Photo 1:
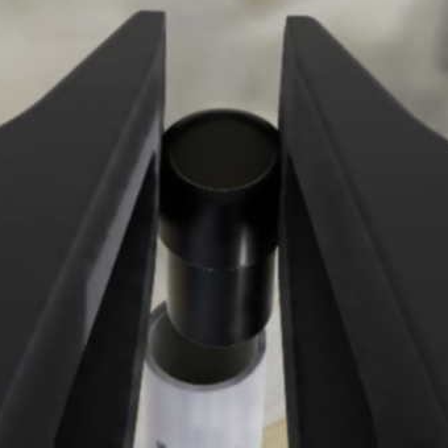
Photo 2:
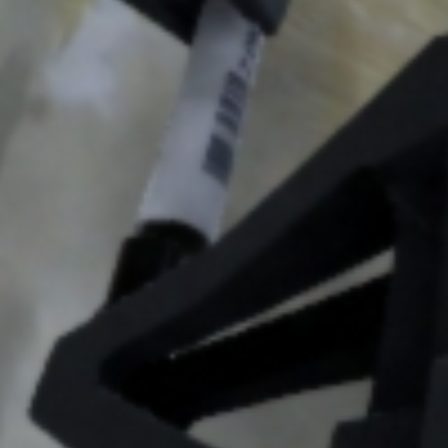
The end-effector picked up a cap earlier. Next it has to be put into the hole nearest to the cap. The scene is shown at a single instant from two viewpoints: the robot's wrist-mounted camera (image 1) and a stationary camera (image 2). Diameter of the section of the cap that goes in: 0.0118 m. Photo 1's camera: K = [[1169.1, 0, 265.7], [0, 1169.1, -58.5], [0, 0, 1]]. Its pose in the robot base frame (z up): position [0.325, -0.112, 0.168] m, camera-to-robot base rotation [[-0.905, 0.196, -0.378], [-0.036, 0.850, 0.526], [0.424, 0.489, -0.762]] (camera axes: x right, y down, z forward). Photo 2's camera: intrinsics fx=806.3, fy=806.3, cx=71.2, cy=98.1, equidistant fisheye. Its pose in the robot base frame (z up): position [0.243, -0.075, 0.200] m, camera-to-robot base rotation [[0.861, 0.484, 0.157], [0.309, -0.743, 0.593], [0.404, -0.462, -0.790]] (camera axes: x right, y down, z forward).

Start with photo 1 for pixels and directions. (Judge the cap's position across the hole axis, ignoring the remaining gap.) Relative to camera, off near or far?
Far
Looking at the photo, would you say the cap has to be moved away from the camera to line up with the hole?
No
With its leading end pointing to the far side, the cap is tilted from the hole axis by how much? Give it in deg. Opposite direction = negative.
3
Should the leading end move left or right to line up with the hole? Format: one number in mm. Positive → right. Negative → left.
-1.7
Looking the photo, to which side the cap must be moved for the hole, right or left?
Left
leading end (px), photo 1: (220, 305)
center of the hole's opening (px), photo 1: (203, 337)
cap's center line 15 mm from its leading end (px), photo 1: (221, 212)
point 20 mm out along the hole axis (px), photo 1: (205, 206)
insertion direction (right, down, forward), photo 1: [-0.04, 0.85, 0.53]
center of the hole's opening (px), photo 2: (173, 240)
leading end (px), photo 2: (154, 251)
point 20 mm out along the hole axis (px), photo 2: (142, 343)
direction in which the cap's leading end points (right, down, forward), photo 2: [0.27, -0.73, 0.63]
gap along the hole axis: 3.0 mm
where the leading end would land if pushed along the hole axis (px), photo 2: (159, 236)
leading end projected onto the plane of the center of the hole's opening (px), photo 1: (219, 323)
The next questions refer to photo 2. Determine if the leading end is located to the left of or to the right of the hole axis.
left
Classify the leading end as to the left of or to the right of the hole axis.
left
